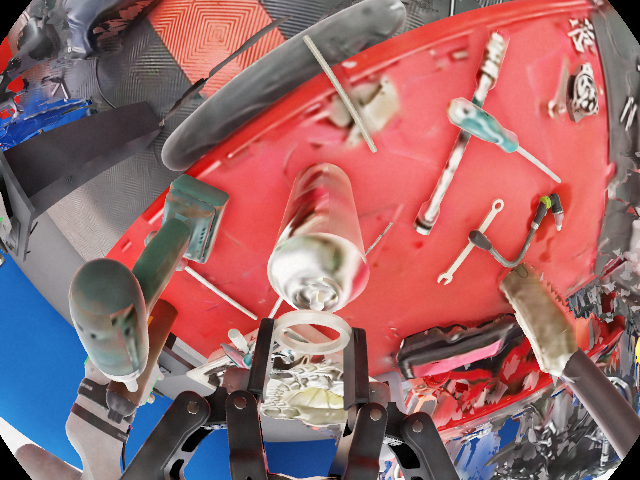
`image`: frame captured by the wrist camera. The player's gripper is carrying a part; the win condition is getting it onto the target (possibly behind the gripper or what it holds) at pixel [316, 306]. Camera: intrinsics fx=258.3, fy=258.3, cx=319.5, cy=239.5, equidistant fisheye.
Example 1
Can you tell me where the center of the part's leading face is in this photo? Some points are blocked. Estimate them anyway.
[311, 330]

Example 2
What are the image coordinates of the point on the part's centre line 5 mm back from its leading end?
[311, 338]

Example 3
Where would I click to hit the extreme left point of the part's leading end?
[273, 326]

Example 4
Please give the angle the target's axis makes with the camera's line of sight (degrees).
49

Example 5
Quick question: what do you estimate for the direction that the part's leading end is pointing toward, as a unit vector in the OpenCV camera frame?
[0.05, -0.65, 0.76]

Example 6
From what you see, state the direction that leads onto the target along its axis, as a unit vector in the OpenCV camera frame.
[0.02, -0.56, 0.83]

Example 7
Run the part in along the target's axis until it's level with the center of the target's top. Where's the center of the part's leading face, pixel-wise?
[313, 303]

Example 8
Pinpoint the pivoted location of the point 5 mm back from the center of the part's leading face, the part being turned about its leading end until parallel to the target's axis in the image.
[311, 338]

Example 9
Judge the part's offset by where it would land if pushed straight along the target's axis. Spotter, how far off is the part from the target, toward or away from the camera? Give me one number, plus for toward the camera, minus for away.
+2 mm

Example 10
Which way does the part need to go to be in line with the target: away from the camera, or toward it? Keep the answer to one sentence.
It needs to go away from the camera.

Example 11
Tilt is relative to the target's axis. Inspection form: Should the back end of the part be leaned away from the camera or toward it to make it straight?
The back end should be leaned 7° toward the camera.

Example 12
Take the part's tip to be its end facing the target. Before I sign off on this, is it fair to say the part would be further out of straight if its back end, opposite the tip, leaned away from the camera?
Yes

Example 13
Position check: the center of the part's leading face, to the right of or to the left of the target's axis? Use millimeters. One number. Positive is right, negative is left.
-2

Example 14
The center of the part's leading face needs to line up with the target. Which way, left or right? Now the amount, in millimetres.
2 mm right

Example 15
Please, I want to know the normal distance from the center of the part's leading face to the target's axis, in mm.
3

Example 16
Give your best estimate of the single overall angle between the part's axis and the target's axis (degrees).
7
